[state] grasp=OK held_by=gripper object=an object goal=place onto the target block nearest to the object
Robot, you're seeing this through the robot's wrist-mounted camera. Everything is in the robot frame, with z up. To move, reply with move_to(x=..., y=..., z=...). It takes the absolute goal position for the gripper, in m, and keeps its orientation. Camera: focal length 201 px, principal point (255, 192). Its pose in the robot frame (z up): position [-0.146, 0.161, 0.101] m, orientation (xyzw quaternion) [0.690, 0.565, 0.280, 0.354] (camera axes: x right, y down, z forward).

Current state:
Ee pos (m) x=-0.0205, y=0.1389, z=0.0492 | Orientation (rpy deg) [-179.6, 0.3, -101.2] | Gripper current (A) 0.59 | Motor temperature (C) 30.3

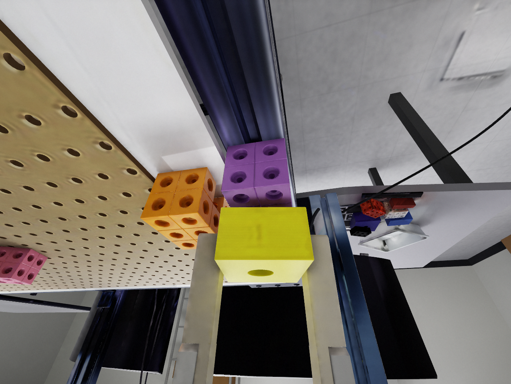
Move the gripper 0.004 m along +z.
move_to(x=-0.0205, y=0.1389, z=0.0532)
